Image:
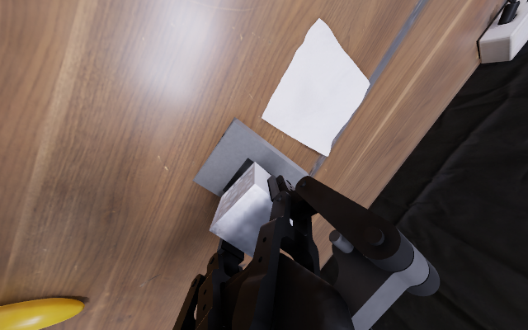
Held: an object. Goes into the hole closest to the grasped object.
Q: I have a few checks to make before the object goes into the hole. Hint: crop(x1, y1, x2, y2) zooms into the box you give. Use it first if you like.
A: crop(190, 110, 310, 230)
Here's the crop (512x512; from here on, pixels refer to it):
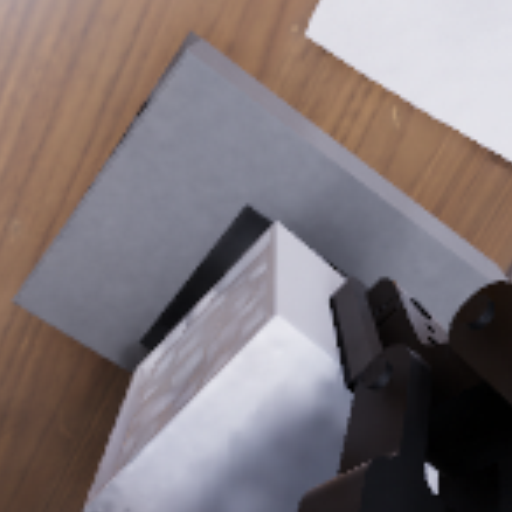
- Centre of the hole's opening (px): [263, 324]
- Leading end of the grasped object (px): [280, 357]
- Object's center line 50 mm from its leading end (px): [282, 493]
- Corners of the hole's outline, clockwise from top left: [246, 203], [389, 305], [278, 429], [138, 343]
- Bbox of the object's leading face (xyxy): [134, 219, 425, 477]
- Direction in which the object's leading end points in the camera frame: [-0.06, -0.33, 0.94]
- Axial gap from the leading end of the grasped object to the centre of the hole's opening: 30.9 mm
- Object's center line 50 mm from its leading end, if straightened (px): [280, 497]
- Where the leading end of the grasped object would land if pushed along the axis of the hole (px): [281, 304]
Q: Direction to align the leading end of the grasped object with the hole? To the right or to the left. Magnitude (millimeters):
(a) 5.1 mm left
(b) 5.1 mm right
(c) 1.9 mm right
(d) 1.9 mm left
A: a
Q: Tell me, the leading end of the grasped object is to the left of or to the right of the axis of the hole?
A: Right
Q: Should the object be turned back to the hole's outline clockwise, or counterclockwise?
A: counterclockwise
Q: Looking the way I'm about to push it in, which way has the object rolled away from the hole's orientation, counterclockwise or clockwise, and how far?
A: Clockwise, 5°.
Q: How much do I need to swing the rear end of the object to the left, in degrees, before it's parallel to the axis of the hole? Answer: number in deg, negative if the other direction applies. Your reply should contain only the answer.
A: 1
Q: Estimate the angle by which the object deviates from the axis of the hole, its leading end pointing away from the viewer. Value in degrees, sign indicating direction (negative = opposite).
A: 1
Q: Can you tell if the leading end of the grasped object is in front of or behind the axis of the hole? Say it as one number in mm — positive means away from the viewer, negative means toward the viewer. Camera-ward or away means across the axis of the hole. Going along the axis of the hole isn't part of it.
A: -6.9
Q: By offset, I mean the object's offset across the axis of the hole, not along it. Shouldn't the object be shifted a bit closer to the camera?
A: No
